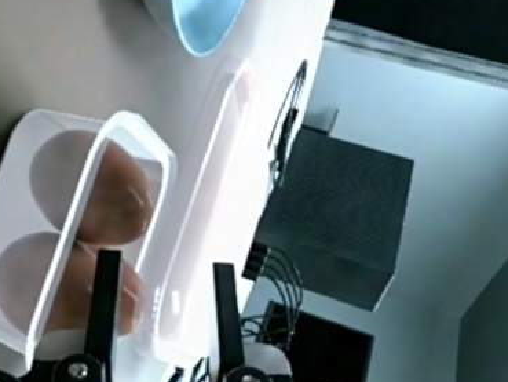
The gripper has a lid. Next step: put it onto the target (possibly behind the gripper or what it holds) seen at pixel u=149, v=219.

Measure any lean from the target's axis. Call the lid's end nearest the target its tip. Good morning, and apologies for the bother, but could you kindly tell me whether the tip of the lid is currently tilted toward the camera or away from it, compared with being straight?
Away

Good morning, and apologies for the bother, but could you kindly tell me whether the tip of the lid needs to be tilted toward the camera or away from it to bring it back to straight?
Toward

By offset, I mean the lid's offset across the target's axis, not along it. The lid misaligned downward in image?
No

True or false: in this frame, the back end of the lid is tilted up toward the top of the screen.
True

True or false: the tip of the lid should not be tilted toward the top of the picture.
False

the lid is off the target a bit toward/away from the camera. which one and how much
toward, 3.0 mm

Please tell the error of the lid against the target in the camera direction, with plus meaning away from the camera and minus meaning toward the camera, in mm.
-3.0 mm
